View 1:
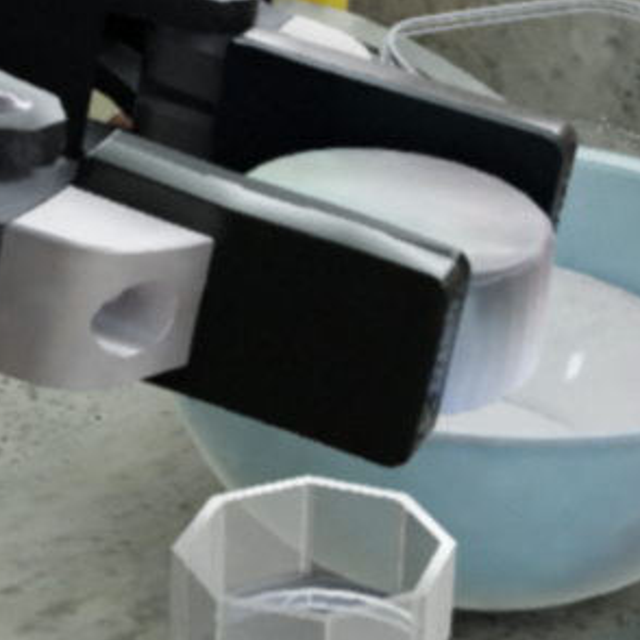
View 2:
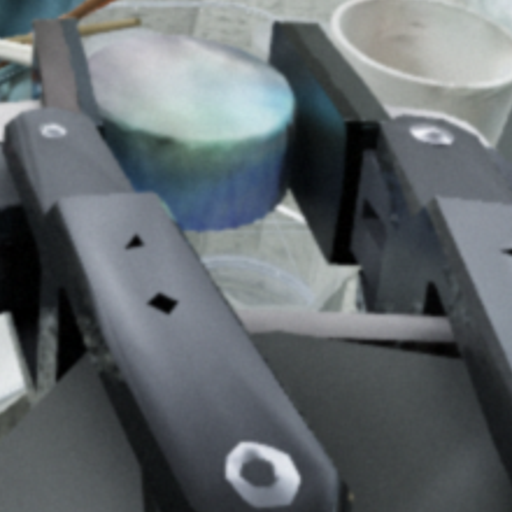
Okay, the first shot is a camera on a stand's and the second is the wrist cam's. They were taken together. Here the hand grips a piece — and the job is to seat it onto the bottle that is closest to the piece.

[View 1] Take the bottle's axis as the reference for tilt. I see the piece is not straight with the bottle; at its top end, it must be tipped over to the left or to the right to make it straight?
It must be tipped to the left.

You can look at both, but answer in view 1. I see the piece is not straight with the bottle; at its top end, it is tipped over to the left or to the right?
It is tipped to the right.

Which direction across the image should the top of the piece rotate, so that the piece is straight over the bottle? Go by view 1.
Left

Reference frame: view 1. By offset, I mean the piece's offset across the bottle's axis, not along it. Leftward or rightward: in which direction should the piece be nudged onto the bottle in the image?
Leftward

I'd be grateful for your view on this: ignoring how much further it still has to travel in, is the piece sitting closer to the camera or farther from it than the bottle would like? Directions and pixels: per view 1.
farther

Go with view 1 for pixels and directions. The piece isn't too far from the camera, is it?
Yes, it is.

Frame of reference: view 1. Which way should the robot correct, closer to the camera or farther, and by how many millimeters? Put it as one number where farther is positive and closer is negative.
-13.6 mm
